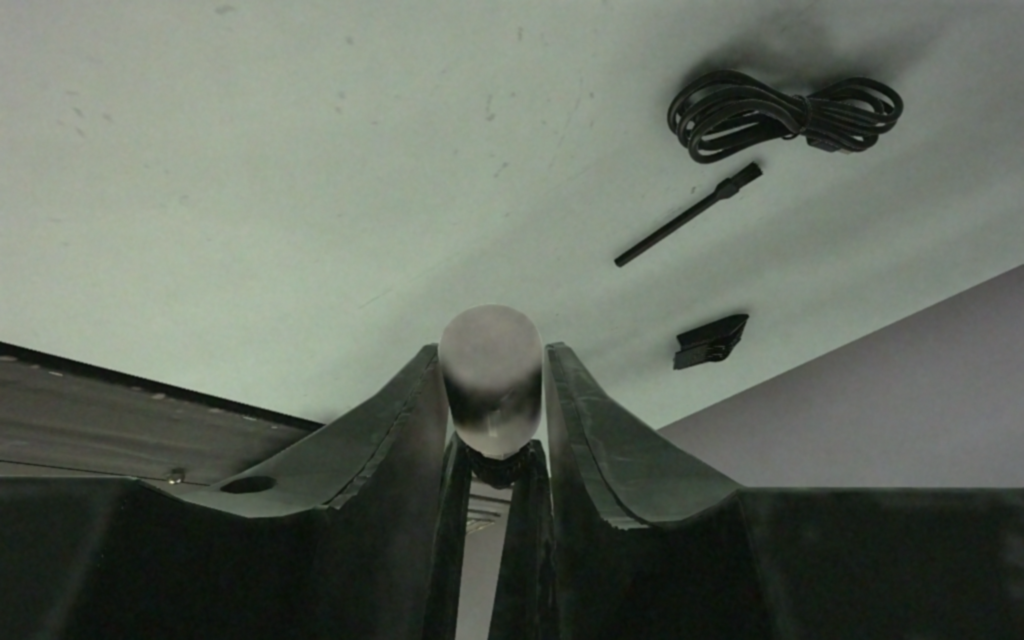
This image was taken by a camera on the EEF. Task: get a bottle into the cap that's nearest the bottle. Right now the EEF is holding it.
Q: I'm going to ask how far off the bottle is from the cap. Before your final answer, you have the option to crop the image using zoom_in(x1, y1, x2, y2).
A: zoom_in(410, 340, 590, 520)
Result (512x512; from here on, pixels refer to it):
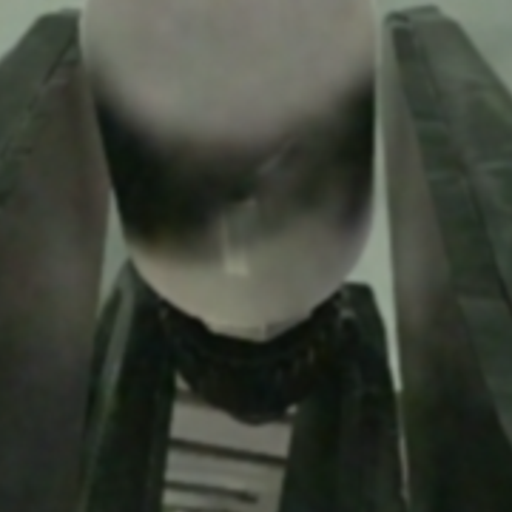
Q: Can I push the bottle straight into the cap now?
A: Yes. It's lined up and straight, so push it straight in.
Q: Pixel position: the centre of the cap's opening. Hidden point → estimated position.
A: [249, 285]
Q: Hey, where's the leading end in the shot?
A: [254, 276]
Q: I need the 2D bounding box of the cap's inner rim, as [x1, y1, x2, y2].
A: [171, 215, 327, 358]
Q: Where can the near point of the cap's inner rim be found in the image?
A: [253, 359]
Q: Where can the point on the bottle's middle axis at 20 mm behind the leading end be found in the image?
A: [242, 161]
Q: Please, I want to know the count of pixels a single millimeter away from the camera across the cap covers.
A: 10.7
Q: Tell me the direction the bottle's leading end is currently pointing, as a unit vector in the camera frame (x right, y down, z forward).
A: [0.03, 0.58, 0.81]
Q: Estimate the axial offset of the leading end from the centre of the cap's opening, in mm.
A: 3
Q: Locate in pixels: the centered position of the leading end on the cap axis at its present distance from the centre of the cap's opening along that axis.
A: [248, 271]
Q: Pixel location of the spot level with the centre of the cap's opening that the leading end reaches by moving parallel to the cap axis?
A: [254, 289]
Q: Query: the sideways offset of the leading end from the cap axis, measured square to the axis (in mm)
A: 1
